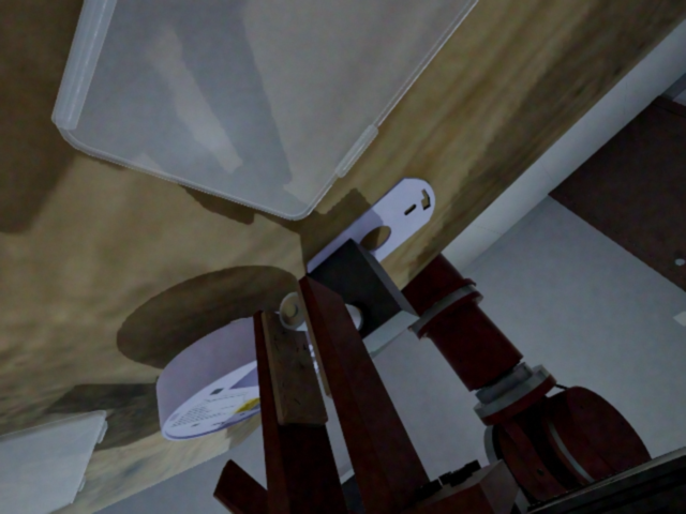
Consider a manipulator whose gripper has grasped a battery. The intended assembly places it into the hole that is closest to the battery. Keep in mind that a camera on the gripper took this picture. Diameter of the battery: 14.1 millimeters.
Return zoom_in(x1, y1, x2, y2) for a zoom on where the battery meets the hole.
zoom_in(310, 270, 420, 380)
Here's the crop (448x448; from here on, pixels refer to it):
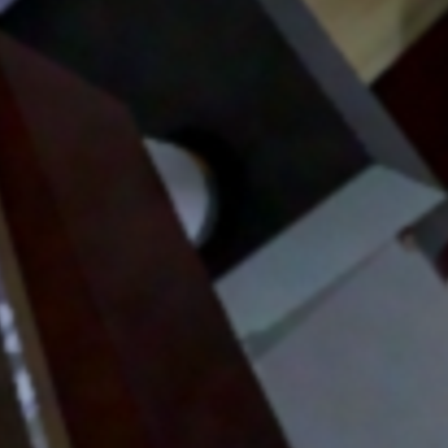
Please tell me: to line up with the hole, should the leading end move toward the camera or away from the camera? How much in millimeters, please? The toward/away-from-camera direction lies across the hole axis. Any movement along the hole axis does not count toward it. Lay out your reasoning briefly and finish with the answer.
Leading end at x=170, y=201, hole at x=190, y=183
Gap along the axis ≈ 4.5 mm
Pushed straight in, it lands at x=184, y=205
Its miss has a component of 1.0 px away from the camera
Scale that way ≈ 6.9 px/mm
Offset = 1.0 / 6.9 = 0.1 mm
So: Toward, 0.1 mm
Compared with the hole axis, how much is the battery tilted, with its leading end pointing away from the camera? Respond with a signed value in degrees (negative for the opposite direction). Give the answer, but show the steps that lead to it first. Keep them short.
If it were straight, the battery would be seen about 26° from end-on
It's seen about 27° from end-on
Its back end leans 27 - 26 = 1° away from the camera, so its leading end points toward the camera
So: -1
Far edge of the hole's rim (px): x=140, y=172
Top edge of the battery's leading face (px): x=181, y=147
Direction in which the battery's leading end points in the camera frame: [0.48, 0.26, 0.84]
